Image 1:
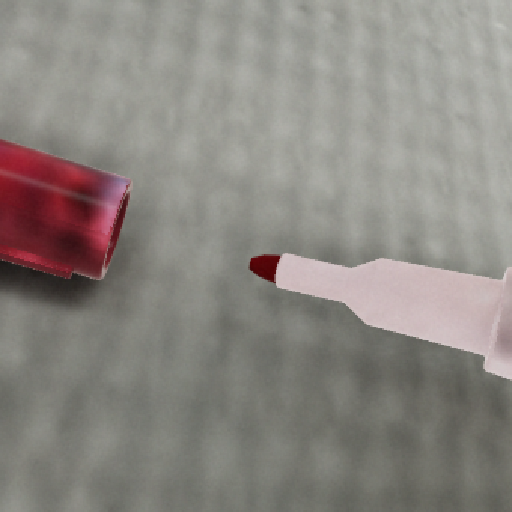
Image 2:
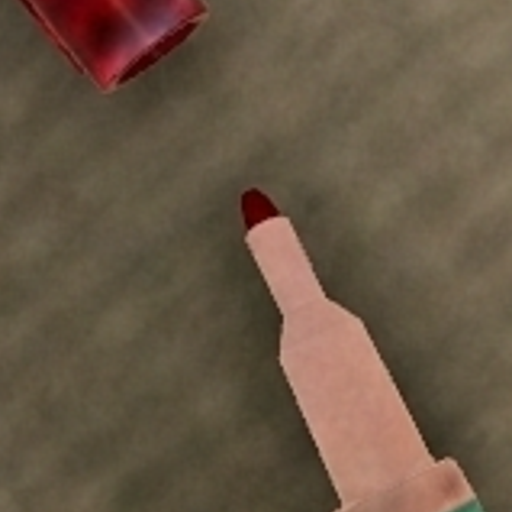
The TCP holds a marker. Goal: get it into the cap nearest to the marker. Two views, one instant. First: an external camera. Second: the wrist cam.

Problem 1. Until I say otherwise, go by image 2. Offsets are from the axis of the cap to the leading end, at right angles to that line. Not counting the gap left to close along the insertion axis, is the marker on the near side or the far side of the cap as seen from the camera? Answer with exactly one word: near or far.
near

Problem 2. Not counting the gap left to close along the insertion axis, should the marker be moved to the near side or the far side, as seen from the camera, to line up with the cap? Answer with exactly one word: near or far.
far

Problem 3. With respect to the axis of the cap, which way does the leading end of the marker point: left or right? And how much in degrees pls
right, 11°

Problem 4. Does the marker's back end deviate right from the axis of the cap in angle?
no

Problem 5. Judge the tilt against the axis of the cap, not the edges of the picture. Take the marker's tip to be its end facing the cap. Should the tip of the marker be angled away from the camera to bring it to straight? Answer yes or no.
no

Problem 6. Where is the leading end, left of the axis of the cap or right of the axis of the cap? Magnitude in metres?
left, 0.0017 m

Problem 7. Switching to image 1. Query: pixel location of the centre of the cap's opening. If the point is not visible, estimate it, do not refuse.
(117, 230)

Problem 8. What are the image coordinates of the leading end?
(251, 263)

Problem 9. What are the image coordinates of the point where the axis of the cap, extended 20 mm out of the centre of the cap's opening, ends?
(248, 270)

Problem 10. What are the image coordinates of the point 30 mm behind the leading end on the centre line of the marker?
(448, 307)

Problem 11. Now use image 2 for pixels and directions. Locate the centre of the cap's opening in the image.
(157, 52)

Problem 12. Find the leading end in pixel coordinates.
(249, 192)

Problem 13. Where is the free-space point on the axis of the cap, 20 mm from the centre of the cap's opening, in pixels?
(262, 184)

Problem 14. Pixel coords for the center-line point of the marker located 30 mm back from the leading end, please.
(362, 429)

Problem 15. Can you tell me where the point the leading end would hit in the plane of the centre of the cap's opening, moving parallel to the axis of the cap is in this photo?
(143, 58)

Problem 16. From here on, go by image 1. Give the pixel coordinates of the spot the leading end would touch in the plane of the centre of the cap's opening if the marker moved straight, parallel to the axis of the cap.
(117, 222)

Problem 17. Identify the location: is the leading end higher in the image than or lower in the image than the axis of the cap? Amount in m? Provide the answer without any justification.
higher, 0.0011 m

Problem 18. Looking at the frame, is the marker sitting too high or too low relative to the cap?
Too high
